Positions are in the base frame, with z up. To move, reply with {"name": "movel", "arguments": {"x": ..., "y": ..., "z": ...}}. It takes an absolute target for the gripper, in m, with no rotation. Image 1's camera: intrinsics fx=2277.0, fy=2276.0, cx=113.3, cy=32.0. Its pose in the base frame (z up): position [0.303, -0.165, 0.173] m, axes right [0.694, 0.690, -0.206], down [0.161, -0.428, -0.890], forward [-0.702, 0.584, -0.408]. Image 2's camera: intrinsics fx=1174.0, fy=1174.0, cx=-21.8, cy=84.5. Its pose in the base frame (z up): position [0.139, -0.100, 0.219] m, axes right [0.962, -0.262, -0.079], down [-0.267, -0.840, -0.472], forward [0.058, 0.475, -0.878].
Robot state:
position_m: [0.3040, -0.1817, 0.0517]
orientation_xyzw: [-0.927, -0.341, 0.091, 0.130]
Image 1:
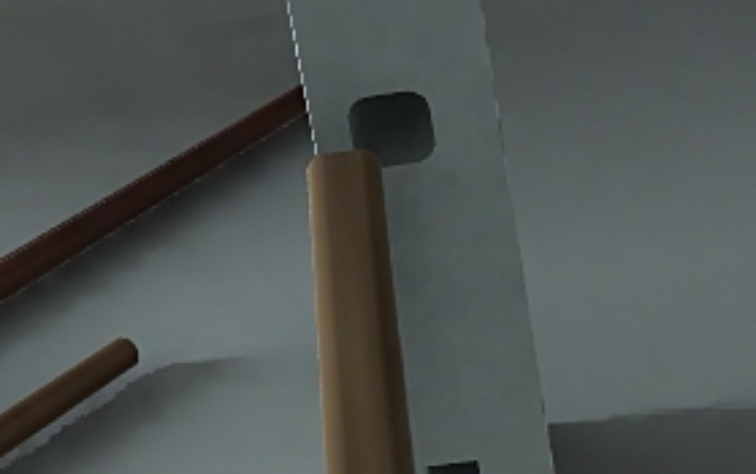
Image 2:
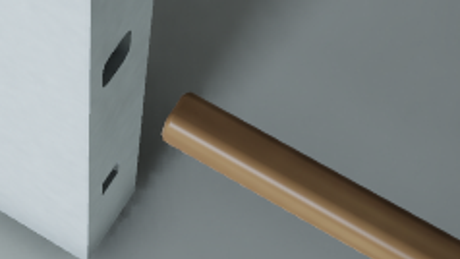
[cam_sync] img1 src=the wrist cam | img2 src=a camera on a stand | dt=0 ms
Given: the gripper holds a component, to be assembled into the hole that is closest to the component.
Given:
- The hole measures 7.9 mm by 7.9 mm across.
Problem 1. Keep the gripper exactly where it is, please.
{"name": "movel", "arguments": {"x": 0.3040, "y": -0.1817, "z": 0.0517}}

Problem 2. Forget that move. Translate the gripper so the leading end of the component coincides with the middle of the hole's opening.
{"name": "movel", "arguments": {"x": 0.2998, "y": -0.1700, "z": 0.0498}}
